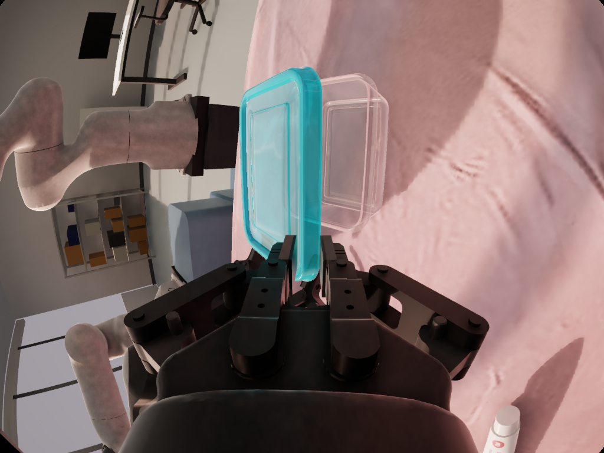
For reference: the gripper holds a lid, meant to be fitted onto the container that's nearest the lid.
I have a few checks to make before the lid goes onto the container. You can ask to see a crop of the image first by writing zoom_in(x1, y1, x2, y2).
zoom_in(180, 0, 540, 360)
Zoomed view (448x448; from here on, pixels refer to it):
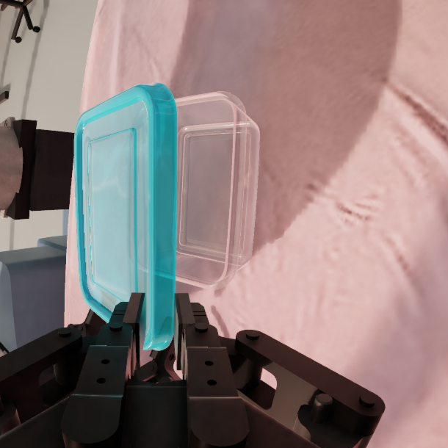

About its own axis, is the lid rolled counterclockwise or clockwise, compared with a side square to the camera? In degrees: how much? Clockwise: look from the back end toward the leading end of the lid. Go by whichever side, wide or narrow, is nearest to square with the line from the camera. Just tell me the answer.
6.9° clockwise

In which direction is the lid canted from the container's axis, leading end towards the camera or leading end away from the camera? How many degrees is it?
12.5° towards

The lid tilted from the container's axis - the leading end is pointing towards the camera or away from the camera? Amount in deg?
12.5° towards

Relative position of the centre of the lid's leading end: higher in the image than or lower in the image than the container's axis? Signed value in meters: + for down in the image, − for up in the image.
+0.019

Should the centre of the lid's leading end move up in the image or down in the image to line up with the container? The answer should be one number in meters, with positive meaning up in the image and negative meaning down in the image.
+0.019

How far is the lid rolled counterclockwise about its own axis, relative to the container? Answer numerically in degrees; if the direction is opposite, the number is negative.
-0.3

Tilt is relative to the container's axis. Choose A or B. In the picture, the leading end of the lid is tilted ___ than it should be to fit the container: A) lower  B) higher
B

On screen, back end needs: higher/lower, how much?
Higher, 2.7°
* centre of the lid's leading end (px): (120, 216)
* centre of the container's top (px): (173, 187)
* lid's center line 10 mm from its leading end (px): (105, 217)
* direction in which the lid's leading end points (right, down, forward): [0.84, -0.17, 0.52]
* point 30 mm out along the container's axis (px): (142, 185)
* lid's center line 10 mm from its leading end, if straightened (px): (107, 216)
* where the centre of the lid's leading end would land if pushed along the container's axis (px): (175, 214)
